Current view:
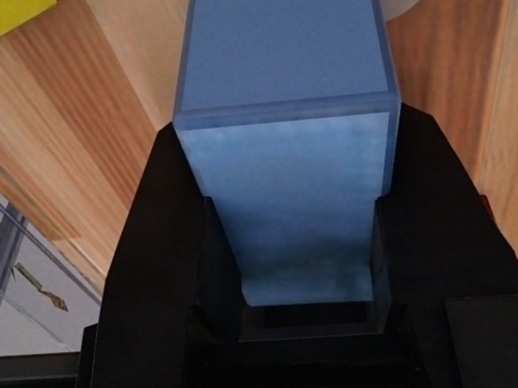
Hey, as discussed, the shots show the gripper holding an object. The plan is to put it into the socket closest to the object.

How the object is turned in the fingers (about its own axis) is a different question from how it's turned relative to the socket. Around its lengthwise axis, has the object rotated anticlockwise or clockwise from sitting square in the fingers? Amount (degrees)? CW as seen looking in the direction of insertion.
Clockwise, 1.2°

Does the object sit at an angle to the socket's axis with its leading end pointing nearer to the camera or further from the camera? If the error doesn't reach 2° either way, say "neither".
Further

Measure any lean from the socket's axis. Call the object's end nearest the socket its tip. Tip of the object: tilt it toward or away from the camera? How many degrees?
Toward, 3.7°

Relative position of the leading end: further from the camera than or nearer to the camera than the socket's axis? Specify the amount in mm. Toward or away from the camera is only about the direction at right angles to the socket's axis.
Further, 1 mm

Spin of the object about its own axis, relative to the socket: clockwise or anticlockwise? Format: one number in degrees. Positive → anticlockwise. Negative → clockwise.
-1.2

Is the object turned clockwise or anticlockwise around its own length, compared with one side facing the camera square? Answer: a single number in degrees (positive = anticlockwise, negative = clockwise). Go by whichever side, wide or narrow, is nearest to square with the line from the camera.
-3.2
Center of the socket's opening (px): [308, 265]
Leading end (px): [308, 247]
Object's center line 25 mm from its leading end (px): [300, 184]
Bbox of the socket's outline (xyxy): [245, 208, 381, 329]
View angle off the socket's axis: 30.5°
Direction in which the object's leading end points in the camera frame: [0.14, 0.57, 0.81]
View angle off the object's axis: 28.8°
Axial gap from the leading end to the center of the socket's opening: 6 mm
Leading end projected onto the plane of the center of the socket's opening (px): [309, 260]
